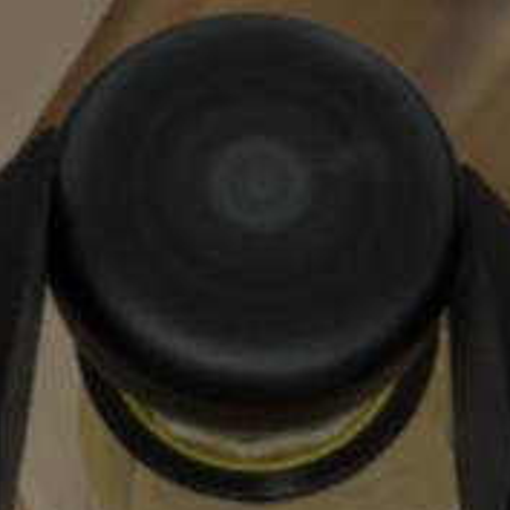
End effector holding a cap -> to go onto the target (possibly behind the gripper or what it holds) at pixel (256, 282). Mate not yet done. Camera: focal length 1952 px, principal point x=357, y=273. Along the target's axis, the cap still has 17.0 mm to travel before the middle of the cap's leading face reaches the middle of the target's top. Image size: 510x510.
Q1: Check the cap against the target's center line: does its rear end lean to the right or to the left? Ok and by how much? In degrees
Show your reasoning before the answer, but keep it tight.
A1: Bottom at x=250, y=240
10 mm back along its center line: x=257, y=198
If it were straight, that would be at x=246, y=214
The difference has a component of 10.8 px to the right
At about 10.56 px/mm, that's 10.8 / 10.56 = 1.0 mm
Its rear end leans asin(1.0 / 10) = 6° that way, so its bottom points to the left
So: Right, 6 degrees
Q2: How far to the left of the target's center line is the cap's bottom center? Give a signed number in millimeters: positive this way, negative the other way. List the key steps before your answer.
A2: Bottom at x=250, y=240, target at x=256, y=282
Gap along the axis ≈ 17.0 mm
Pushed straight on, it lands at x=257, y=278
Its miss has a component of 1.2 px to the right
Scale that way ≈ 9.26 px/mm
Offset = 1.2 / 9.26 = 0.1 mm
So: -0.1
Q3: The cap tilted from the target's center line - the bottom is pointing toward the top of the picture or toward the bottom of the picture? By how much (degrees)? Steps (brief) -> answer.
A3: Bottom at x=250, y=240
10 mm back along its center line: x=257, y=198
If it were straight, that would be at x=246, y=214
The difference has a component of 16.4 px toward the top of the picture
At about 10.2 px/mm, that's 16.4 / 10.2 = 1.6 mm
Its rear end leans asin(1.6 / 10) = 9° that way, so its bottom points toward the bottom of the picture
So: Down, 9 degrees
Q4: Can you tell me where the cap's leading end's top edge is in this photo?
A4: x=251, y=58
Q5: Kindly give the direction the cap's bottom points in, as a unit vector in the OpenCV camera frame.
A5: [-0.11, 0.38, 0.92]
